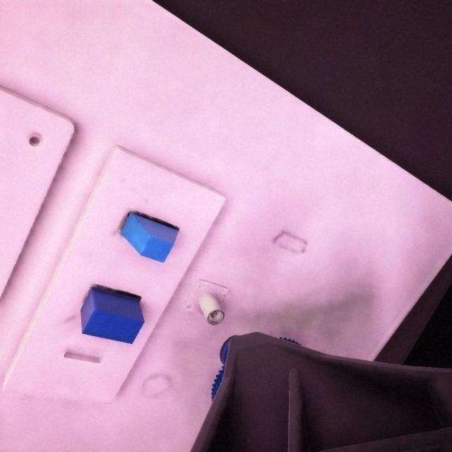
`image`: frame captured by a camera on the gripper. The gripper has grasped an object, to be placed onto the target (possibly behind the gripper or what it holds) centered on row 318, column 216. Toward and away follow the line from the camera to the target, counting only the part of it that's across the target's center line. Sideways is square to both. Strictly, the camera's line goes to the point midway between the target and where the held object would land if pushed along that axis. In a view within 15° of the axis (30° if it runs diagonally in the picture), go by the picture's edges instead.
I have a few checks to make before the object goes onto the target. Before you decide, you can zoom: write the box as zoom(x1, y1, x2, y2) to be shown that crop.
zoom(170, 290, 270, 390)
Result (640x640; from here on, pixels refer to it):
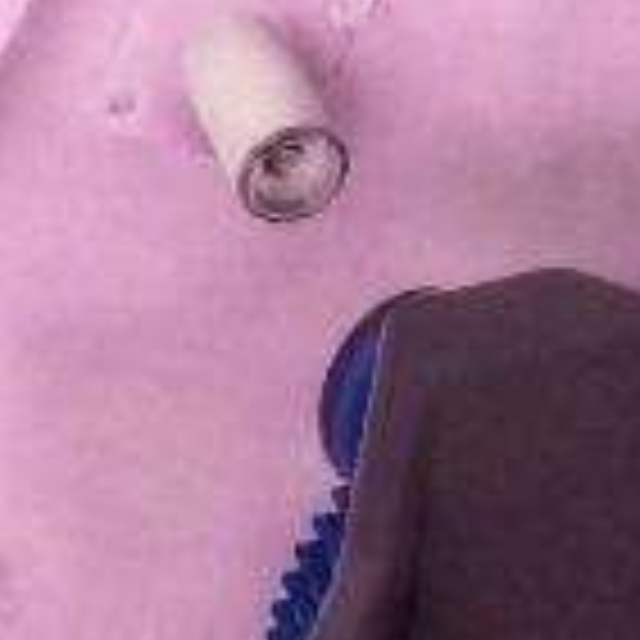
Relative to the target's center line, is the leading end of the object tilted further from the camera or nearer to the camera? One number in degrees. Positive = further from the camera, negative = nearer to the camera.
9
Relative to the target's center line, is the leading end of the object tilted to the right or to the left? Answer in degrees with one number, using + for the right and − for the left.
-20
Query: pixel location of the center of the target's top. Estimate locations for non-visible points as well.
(294, 178)
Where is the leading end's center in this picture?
(402, 388)
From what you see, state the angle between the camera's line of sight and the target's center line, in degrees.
42 deg
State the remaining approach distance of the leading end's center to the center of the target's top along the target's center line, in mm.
21.7 mm
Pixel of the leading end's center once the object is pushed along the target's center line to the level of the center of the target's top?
(295, 182)
